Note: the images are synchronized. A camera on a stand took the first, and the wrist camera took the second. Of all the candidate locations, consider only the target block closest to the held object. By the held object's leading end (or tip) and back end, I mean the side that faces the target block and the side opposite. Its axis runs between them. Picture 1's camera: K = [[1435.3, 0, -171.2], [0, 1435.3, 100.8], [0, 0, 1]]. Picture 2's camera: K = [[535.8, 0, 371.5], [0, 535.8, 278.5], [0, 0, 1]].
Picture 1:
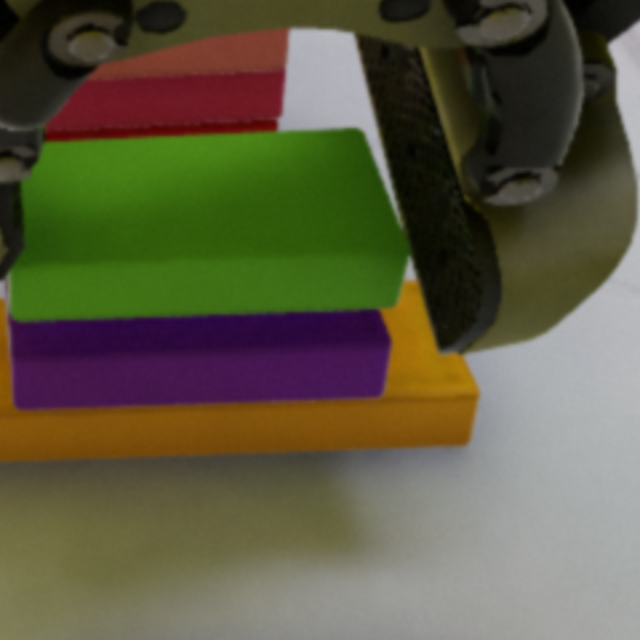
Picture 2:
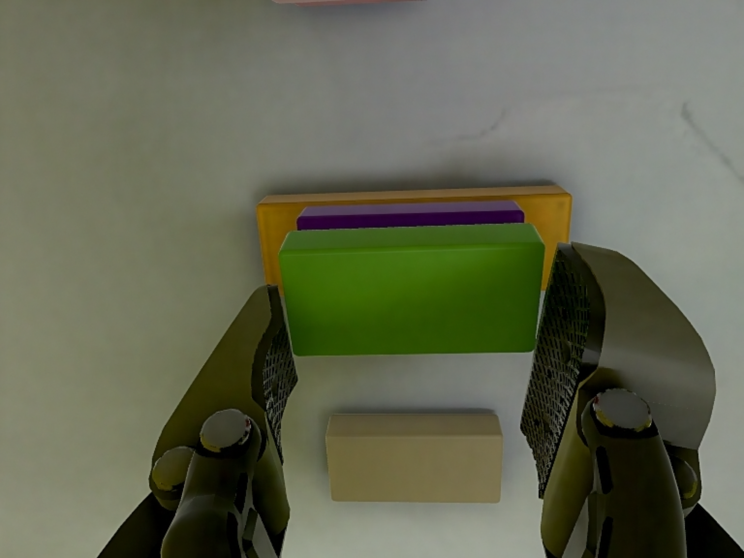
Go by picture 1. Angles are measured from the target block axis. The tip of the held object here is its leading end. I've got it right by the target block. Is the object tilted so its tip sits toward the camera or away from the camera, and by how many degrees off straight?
Tip away from the camera, 7°

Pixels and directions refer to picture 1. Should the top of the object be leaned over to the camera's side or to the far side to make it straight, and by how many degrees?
To the far side, 7 degrees.

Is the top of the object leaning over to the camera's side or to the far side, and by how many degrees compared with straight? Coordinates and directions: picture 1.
To the camera's side, 7 degrees.

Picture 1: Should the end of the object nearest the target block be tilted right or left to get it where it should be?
right

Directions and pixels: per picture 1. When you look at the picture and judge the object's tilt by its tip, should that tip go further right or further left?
The tip should go further right.
